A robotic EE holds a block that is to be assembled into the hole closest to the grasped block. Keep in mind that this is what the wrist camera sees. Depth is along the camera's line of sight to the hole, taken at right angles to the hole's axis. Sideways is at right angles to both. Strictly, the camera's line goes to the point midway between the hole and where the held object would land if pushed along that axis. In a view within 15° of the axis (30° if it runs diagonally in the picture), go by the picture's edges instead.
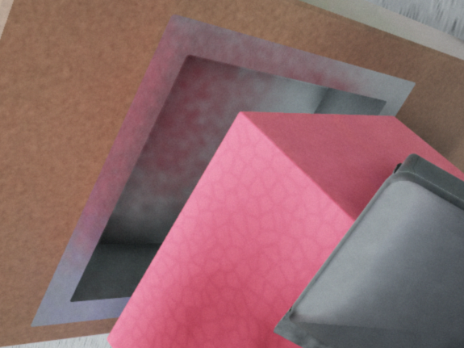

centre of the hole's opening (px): (239, 194)
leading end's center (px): (261, 217)
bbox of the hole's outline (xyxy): [69, 54, 387, 302]
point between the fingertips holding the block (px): (357, 294)
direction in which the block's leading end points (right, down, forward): [-0.63, -0.62, 0.47]
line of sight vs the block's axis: 67 degrees
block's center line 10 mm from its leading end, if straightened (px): (286, 247)
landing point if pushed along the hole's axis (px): (240, 192)
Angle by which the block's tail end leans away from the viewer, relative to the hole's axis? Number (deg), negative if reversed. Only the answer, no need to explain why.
11
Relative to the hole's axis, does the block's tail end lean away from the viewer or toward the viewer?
away
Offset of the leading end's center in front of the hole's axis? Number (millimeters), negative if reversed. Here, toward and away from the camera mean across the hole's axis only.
0.4
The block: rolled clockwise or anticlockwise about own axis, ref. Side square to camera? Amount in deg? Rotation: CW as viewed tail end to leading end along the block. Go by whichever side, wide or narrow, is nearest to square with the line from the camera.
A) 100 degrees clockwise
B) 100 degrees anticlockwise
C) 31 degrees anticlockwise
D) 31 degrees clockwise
C
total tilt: 11 degrees
